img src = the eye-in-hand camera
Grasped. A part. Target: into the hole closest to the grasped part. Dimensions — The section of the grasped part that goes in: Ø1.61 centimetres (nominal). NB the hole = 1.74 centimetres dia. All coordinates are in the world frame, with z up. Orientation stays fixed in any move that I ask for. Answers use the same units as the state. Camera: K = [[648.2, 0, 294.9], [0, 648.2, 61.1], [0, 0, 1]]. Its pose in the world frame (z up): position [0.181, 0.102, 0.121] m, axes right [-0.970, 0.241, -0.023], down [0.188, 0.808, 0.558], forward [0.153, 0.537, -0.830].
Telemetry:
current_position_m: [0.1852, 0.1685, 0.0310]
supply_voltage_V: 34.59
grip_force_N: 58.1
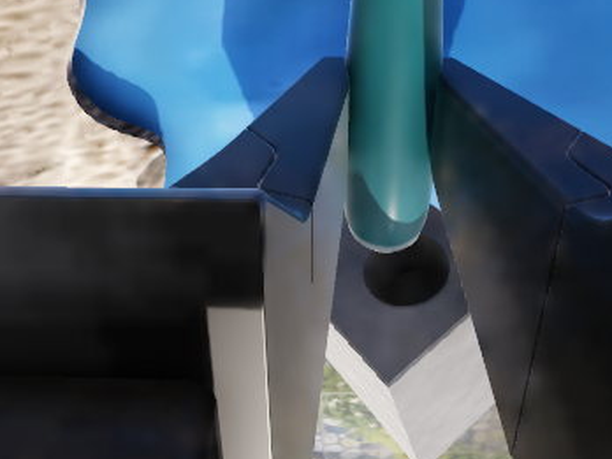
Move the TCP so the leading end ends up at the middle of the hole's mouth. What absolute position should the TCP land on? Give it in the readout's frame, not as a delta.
[0.1829, 0.1809, 0.0307]
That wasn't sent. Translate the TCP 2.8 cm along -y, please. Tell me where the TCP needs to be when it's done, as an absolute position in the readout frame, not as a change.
[0.1852, 0.1405, 0.0310]
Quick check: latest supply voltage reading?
34.59 V
